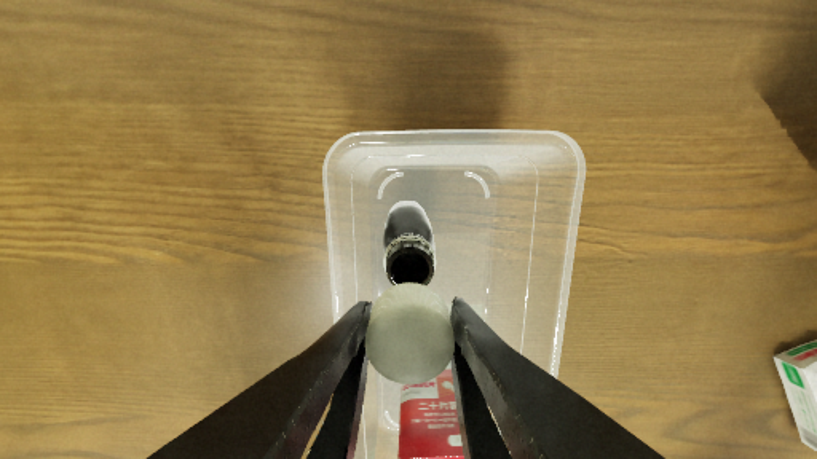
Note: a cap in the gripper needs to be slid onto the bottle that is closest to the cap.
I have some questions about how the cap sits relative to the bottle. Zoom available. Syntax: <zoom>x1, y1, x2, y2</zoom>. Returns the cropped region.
<zoom>330, 200, 520, 390</zoom>
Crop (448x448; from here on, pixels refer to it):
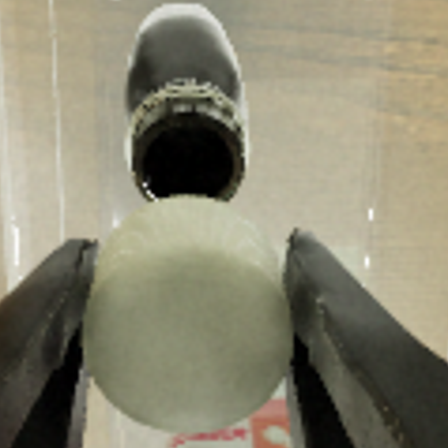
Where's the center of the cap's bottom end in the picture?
(188, 281)
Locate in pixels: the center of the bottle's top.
(188, 166)
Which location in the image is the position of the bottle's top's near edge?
(186, 111)
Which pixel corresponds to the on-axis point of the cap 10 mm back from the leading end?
(187, 320)
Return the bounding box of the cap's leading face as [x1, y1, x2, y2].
[95, 195, 280, 363]
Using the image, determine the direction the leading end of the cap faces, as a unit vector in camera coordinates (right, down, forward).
[0.01, -0.19, 0.98]
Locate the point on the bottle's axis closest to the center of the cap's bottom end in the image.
(190, 244)
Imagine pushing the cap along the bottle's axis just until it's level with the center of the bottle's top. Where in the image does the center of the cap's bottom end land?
(186, 194)
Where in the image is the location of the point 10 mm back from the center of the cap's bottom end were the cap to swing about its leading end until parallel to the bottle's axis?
(188, 321)
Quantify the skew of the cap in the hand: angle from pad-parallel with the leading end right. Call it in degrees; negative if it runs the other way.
0
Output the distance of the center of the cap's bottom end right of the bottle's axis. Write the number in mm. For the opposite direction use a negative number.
-0.5
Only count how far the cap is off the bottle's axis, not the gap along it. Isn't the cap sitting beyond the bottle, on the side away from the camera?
Yes
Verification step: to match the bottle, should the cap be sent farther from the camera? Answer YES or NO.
NO
